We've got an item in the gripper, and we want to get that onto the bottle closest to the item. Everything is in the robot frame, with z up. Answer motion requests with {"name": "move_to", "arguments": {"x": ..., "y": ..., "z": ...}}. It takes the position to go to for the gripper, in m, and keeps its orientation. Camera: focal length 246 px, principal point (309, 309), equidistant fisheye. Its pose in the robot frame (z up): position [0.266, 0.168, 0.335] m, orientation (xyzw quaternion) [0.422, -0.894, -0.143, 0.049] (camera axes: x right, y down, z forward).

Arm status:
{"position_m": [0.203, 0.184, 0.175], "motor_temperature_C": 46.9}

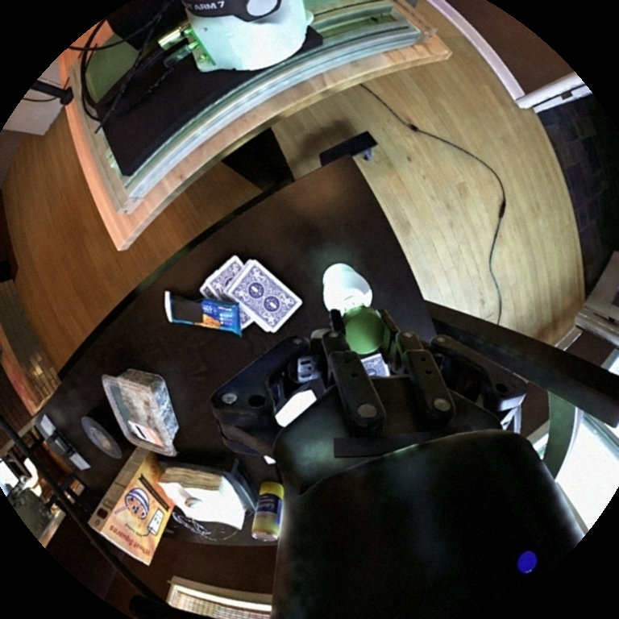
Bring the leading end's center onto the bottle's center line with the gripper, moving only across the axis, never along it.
{"name": "move_to", "arguments": {"x": 0.199, "y": 0.184, "z": 0.175}}
